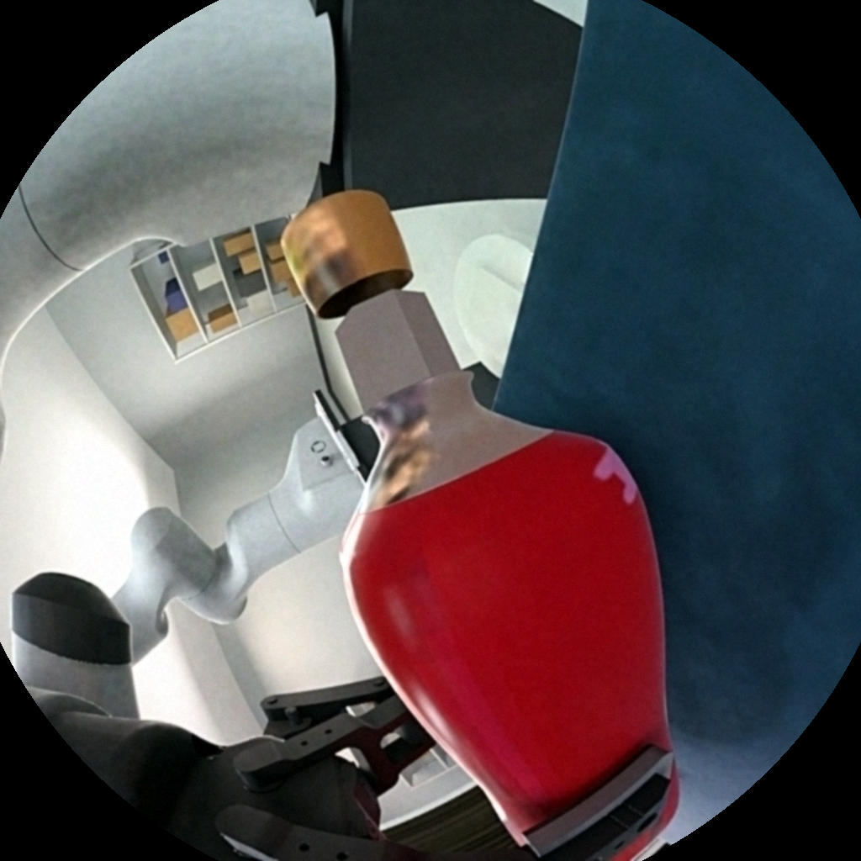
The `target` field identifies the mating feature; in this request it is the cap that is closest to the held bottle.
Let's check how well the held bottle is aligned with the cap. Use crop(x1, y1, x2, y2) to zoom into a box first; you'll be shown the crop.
crop(230, 160, 720, 650)
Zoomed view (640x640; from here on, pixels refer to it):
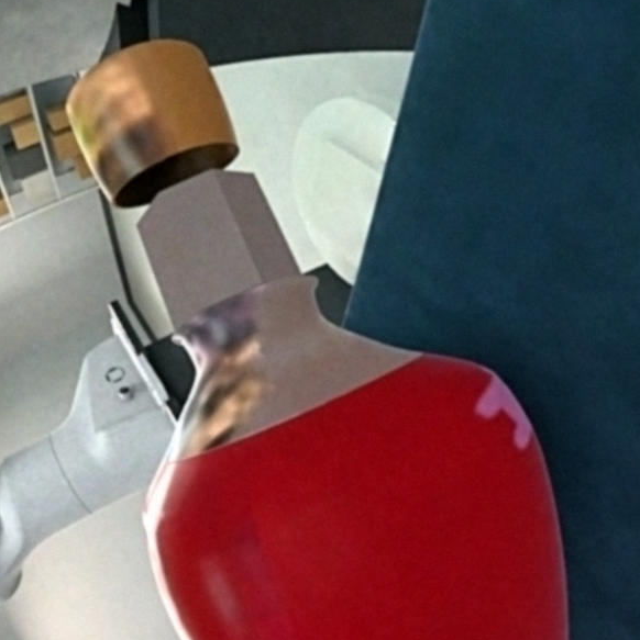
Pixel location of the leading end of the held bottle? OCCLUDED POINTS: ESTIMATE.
(199, 208)
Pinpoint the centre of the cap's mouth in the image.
(175, 177)
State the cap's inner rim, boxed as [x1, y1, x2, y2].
[114, 144, 236, 207]
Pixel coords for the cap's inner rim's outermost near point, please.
(166, 158)
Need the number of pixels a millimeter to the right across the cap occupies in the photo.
5.1
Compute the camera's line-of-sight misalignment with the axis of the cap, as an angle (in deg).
73
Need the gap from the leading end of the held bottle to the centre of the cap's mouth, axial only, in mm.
8.6
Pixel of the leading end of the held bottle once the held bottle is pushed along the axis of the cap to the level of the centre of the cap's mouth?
(182, 169)
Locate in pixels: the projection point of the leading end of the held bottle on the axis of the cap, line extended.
(192, 215)
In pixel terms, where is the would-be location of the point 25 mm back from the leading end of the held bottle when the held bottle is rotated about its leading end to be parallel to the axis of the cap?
(252, 328)
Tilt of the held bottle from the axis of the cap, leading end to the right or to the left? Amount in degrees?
1 degree right
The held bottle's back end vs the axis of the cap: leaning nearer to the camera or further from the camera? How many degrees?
16 degrees nearer
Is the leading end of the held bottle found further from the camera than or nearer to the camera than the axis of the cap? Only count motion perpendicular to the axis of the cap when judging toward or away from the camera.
nearer
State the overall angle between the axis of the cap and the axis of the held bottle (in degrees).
16
